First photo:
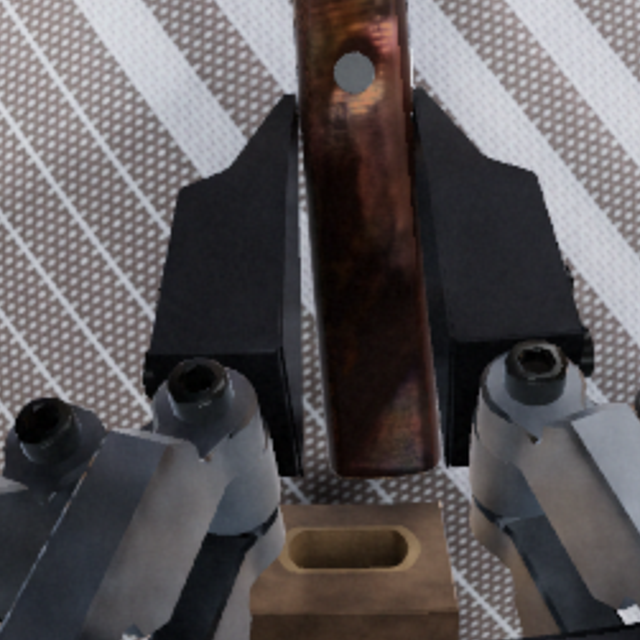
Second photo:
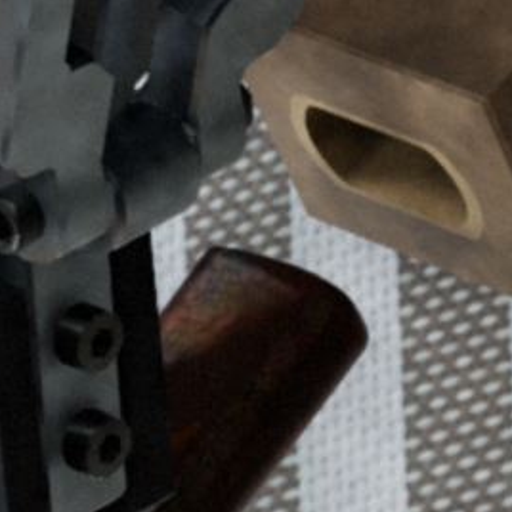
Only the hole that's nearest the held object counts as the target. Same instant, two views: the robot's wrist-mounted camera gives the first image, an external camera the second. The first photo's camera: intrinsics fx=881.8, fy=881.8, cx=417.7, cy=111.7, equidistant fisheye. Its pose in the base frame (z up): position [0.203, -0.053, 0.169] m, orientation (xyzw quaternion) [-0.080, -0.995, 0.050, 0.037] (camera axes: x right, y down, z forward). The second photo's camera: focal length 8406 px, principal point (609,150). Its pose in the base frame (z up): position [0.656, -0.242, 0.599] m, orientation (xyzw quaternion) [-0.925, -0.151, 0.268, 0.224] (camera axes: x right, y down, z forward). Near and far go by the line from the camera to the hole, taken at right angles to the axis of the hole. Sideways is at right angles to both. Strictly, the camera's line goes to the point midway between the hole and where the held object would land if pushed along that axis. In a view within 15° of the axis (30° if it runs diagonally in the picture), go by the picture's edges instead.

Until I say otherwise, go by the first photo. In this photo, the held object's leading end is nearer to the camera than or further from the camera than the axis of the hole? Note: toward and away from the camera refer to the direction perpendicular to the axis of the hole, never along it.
further
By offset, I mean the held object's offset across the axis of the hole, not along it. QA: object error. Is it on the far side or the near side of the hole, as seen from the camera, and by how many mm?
Far side, 8.4 mm
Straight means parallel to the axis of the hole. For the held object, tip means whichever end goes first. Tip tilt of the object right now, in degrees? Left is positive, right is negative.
-3.3°
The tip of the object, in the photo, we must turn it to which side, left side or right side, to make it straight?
left
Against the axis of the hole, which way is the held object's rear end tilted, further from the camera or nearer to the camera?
further
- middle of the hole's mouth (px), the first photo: (348,548)
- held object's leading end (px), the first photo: (386,471)
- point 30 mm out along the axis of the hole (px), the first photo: (341,380)
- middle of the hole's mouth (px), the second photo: (385,166)
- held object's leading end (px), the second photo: (300,280)
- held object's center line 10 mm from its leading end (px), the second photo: (239,363)
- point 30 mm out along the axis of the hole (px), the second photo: (177,397)
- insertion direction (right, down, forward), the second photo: [0.60, -0.68, 0.42]
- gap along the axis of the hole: 9.3 mm
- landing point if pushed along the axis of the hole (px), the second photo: (363,210)
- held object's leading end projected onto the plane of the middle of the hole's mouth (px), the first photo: (386,518)
